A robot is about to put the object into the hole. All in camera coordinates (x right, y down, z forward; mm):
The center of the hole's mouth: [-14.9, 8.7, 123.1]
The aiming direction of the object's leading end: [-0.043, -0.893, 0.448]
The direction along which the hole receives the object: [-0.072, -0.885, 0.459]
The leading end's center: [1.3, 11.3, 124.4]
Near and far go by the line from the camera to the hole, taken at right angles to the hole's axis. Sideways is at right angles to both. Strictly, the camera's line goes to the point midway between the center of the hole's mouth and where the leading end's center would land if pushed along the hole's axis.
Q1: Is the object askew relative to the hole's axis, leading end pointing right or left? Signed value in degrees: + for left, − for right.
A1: -2

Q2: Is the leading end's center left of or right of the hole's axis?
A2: Right

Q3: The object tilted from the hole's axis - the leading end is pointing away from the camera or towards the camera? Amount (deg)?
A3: 1° towards

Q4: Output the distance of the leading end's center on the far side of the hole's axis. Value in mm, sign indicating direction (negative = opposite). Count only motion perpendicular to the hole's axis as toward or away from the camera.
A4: 1.8
